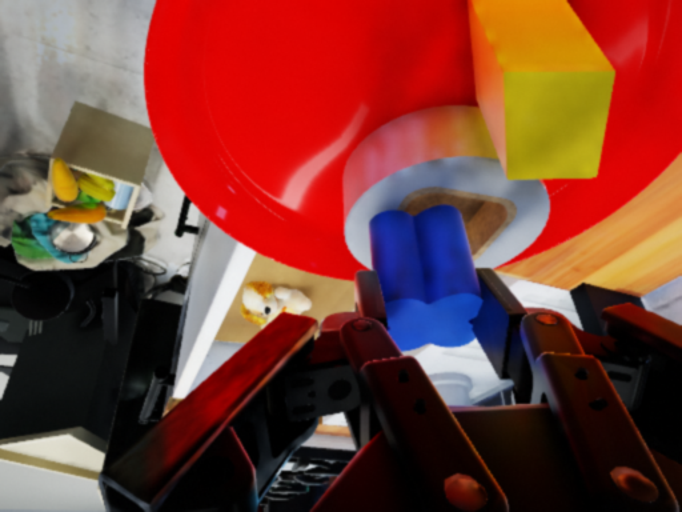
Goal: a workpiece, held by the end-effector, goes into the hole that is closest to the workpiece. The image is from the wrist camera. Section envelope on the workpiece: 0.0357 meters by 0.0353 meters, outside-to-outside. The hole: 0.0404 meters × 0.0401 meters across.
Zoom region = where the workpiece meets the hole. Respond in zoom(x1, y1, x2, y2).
zoom(230, 30, 580, 380)
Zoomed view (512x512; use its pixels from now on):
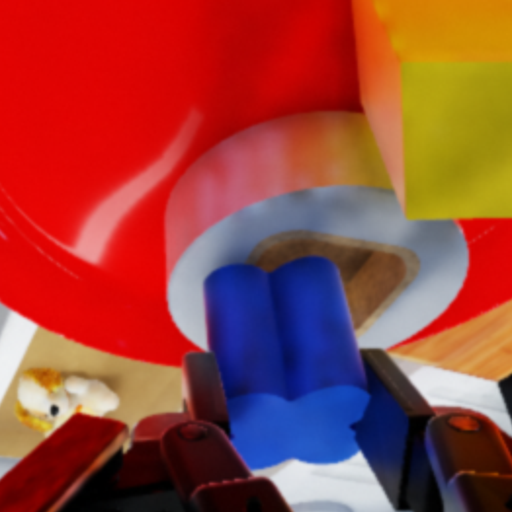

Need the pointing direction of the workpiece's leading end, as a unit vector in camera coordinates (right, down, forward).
[-0.03, -0.78, 0.63]

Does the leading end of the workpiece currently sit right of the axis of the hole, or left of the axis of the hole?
Left

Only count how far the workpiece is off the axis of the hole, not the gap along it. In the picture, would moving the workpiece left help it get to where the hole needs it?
No

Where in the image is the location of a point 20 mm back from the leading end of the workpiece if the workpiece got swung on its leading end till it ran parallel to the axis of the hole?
(278, 369)

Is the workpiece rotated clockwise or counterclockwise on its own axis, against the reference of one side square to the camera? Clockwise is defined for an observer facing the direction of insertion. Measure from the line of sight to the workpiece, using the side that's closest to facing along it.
Clockwise

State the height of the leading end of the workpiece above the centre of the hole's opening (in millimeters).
2

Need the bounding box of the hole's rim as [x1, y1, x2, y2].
[218, 232, 421, 344]

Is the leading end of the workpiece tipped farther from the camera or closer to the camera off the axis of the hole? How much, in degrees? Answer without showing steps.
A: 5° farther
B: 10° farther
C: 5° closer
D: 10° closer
A

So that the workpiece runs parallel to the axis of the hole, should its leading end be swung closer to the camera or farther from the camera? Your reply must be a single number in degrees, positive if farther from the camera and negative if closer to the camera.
-5

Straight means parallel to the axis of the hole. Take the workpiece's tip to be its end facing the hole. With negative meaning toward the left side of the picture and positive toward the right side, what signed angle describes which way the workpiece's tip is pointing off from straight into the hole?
-2°

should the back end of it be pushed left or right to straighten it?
left

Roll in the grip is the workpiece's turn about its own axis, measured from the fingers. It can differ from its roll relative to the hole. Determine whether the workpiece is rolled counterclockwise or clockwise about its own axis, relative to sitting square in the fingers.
Counterclockwise

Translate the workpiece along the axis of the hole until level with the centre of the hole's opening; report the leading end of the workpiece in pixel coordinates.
(269, 300)

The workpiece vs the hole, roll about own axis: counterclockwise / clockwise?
Counterclockwise

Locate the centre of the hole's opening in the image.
(314, 294)

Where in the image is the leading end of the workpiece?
(270, 305)

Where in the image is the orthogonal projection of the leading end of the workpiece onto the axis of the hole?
(315, 299)

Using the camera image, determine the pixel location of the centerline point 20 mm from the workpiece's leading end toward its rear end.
(280, 365)
